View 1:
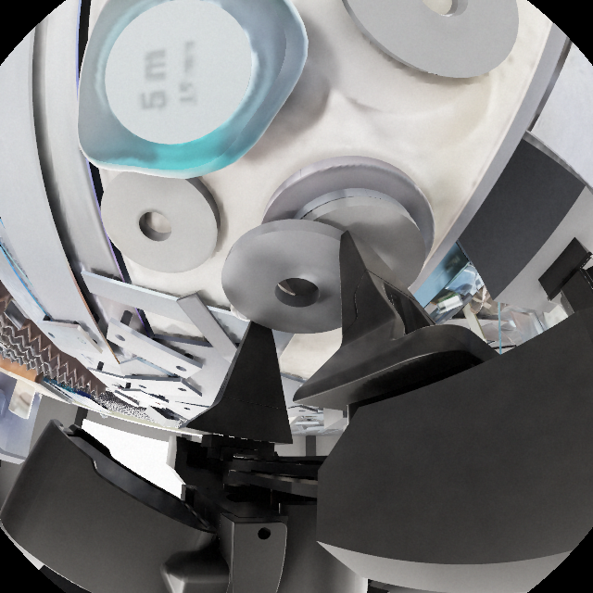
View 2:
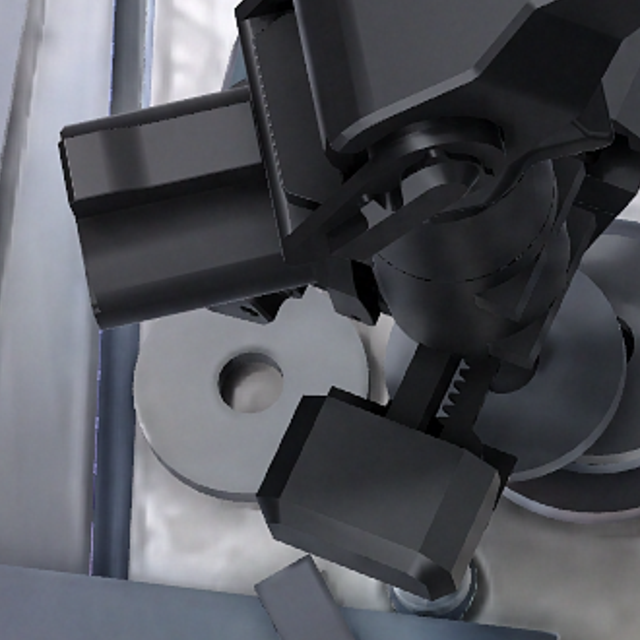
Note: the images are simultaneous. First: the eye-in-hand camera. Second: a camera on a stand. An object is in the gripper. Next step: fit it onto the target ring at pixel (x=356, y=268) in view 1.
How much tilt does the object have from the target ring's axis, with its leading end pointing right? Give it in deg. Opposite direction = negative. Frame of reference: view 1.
5
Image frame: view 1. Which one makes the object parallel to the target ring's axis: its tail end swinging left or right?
Right
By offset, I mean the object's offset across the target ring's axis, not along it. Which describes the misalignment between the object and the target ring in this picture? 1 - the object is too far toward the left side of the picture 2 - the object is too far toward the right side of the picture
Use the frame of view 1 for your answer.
1
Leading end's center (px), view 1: [298, 281]
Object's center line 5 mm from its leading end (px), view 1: [297, 289]
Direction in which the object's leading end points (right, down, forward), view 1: [0.08, -0.77, 0.63]
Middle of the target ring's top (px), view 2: [599, 344]
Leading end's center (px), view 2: [507, 369]
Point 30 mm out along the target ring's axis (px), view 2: [594, 306]
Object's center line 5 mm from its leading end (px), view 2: [504, 363]
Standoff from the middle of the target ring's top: 5.2 mm
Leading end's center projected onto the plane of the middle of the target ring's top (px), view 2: [508, 375]
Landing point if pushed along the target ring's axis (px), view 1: [298, 274]
